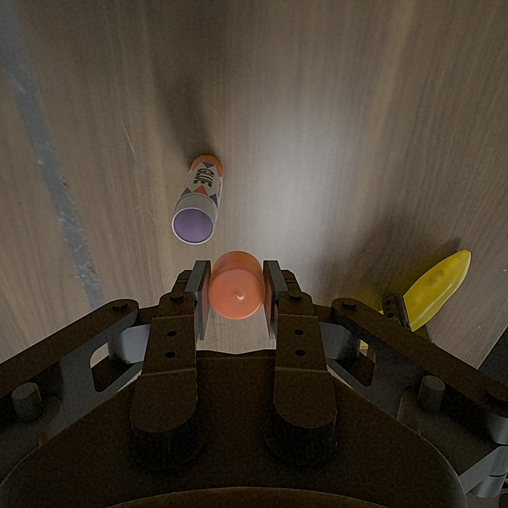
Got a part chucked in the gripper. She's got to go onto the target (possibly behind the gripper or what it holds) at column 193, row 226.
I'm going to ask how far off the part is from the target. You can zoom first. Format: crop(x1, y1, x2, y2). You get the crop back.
crop(130, 130, 360, 360)
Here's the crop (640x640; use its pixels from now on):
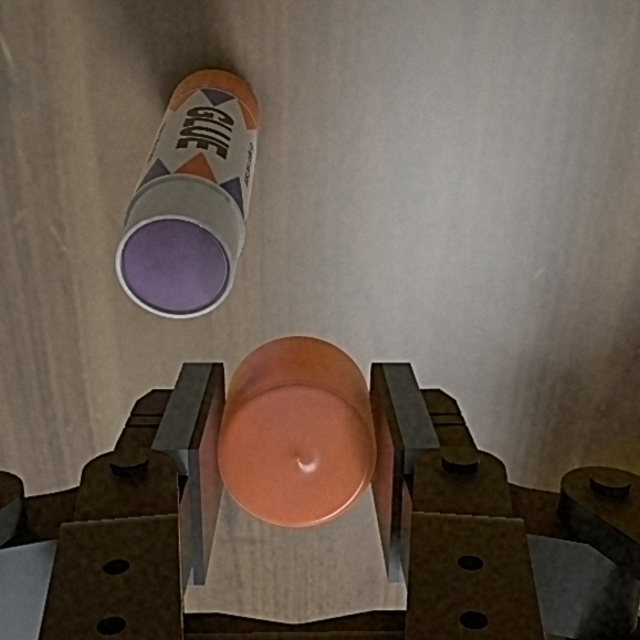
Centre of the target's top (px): (175, 268)
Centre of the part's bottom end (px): (298, 404)
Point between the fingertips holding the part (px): (297, 428)
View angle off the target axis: 30°
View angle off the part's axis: 21°
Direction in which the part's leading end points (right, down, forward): [-0.04, -0.29, 0.96]
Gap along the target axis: 30.5 mm
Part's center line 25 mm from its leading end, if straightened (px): (296, 496)
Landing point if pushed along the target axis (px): (300, 318)
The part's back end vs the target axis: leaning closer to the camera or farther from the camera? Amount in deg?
Closer, 17°
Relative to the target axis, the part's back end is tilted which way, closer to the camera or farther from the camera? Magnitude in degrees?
Closer, 17°
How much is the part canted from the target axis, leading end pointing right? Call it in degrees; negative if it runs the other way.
+2
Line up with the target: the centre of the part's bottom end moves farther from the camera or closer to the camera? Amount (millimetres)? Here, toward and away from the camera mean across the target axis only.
Closer, 8.2 mm
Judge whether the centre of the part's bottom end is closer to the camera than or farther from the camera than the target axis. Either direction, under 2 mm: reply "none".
Farther
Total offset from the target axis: 28.8 mm
